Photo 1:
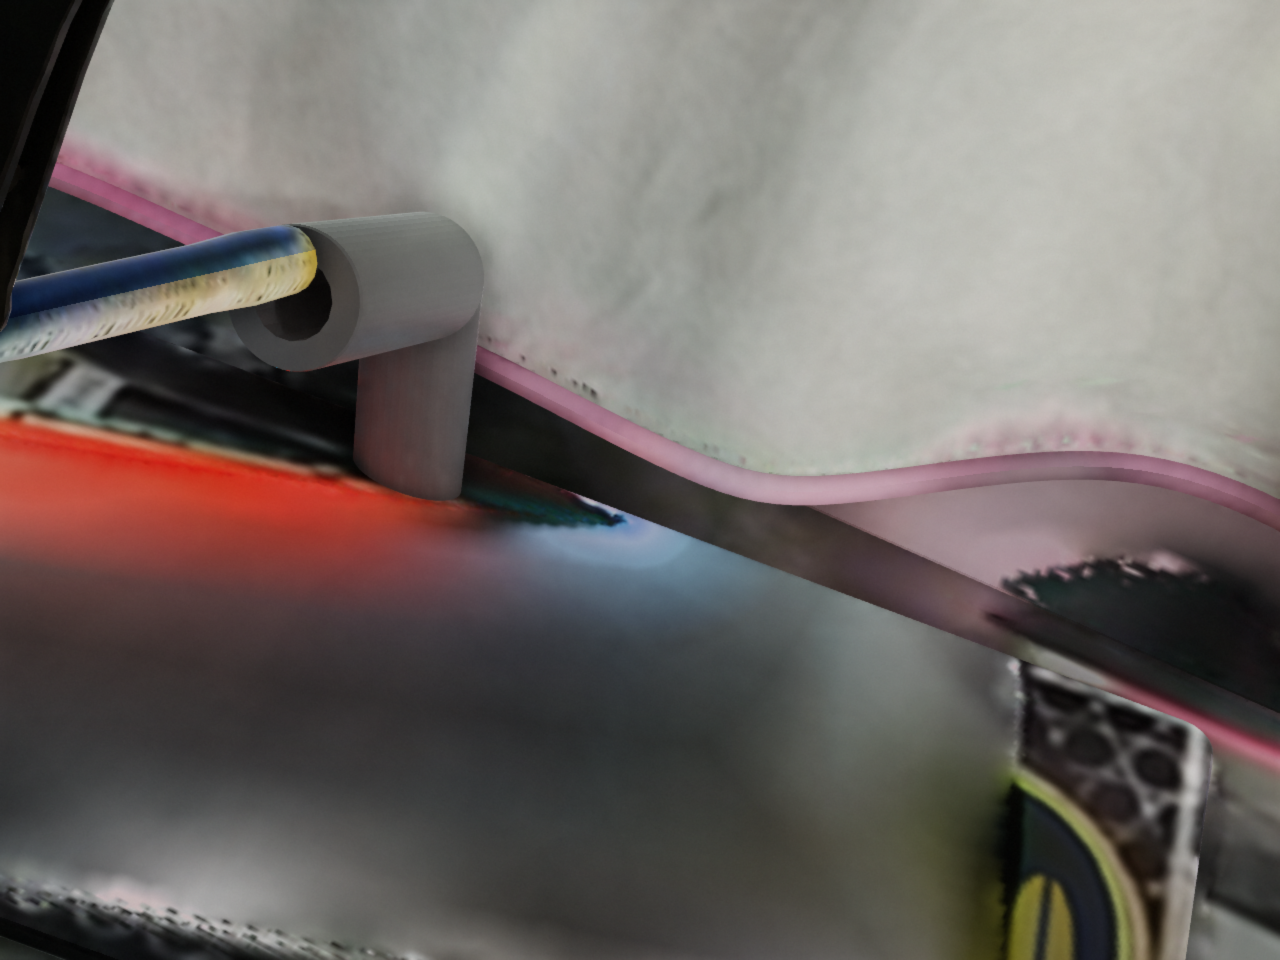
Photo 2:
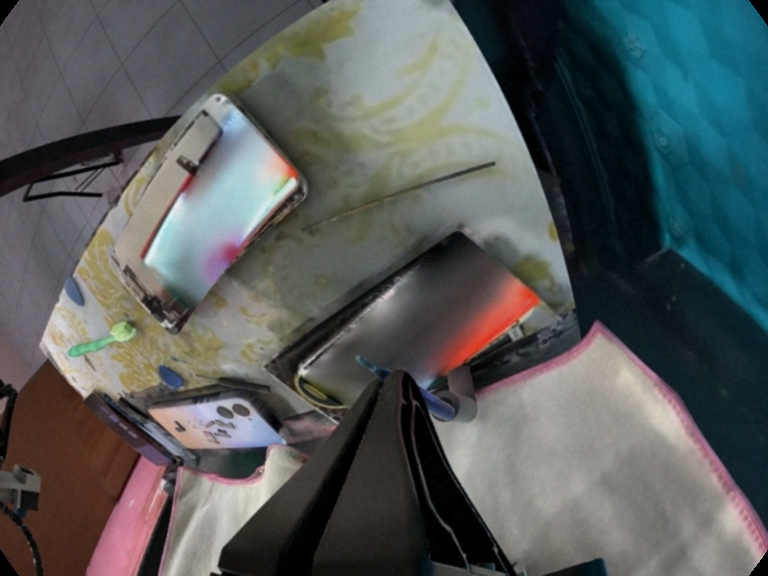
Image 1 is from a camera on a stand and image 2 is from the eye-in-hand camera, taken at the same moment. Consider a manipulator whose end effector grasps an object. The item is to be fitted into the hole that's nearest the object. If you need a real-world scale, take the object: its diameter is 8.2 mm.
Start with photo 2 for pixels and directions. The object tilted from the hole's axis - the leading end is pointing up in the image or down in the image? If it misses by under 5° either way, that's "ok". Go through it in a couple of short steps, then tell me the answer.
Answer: Leading end at [447, 412]
50 mm back along its center line: [411, 391]
If it were straight, that would be at [404, 405]
The difference has a component of 15.4 px up in the image
At about 2.56 px/mm, that's 15.4 / 2.56 = 6.0 mm
Its back end leans asin(6.0 / 50) = 7° that way, so its leading end points down in the image
=> Down

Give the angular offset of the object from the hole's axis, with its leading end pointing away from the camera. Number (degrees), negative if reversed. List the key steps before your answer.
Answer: Leading end at [447, 412]
50 mm back along its center line: [411, 391]
If it were straight, that would be at [404, 405]
The difference has a component of 2.3 px closer to the camera
At about 2.32 px/mm, that's 2.3 / 2.32 = 1.0 mm
Its back end leans asin(1.0 / 50) = 1° that way, so its leading end points farther from the camera
=> 1

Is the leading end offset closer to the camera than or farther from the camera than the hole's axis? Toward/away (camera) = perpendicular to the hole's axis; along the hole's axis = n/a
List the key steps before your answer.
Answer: Photo 2: leading end at [447, 412], hole at [444, 406]
Photo 1: leading end at [287, 259], hole at [292, 298]
Let g be the gap along the axis, d the offset away from photo 2's camera, and s the offset downward in photo 2
s ≈ 3.2 mm
In photo 2 it looks -2.6 mm out along the axis: 0.35 g + 0.94 d - 0.02 s = -2.6
In photo 1 it looks -0.2 mm out along the axis: 0.44 g - 0.46 d - 0.77 s = -0.2
Solving: g = 1.7 mm, d = -3.3 mm
=> Closer

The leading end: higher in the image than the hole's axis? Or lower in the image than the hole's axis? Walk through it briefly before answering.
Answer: Leading end at [447, 412], hole at [444, 406]
Gap along the axis ≈ 1.7 mm
Pushed straight in, it lands at [448, 413]
Its miss has a component of 6.0 px down in the image
Scale that way ≈ 1.87 px/mm
Offset = 6.0 / 1.87 = 3.2 mm
=> Lower
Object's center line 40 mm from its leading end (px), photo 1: [69, 308]
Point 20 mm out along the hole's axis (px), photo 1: [210, 312]
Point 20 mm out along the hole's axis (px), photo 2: [429, 403]
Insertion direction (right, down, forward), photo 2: [0.50, 0.40, 0.77]
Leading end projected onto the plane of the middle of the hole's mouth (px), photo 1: [293, 258]
